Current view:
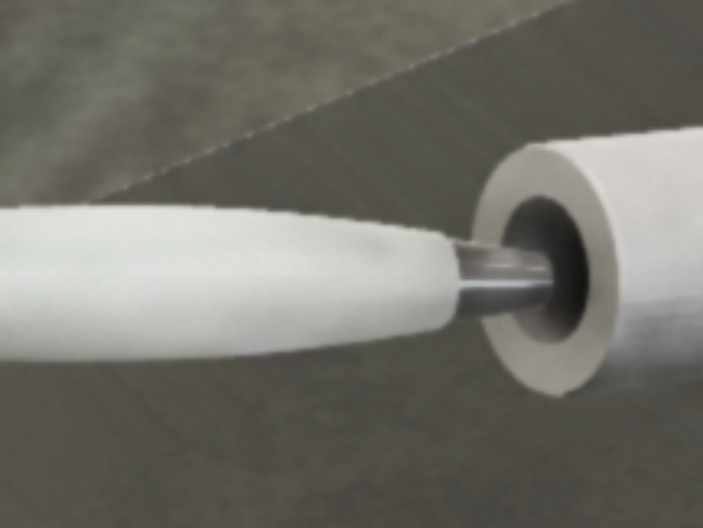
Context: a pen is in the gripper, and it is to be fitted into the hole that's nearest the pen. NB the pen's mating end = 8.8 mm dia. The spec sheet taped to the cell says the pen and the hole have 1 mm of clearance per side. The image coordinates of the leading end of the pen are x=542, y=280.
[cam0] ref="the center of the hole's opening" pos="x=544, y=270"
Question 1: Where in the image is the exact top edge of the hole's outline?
x=535, y=195
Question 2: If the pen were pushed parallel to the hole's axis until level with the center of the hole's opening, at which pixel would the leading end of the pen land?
x=556, y=278
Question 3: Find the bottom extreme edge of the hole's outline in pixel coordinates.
x=552, y=345
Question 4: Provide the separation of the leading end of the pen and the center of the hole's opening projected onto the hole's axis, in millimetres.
1.3
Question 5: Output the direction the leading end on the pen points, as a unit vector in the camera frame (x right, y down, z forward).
[0.90, 0.00, 0.43]
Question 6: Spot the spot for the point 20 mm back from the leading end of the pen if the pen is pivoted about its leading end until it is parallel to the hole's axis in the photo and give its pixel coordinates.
x=314, y=305
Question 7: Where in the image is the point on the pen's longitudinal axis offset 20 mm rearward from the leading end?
x=291, y=282
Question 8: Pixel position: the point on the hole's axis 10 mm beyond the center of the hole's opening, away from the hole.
x=431, y=282
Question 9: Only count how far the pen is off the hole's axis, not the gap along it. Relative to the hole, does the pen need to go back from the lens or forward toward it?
Back from the lens, 1.4 mm.
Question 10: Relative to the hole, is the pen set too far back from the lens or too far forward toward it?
Too far forward toward the lens, 1.4 mm.
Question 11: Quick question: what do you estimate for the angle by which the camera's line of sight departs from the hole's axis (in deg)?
54
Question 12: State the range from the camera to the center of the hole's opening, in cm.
48.2 cm
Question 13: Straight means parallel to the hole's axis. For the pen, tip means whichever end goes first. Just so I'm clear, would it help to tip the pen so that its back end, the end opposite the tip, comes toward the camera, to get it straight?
Yes
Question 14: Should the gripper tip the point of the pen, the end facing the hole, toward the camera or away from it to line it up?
Away from it
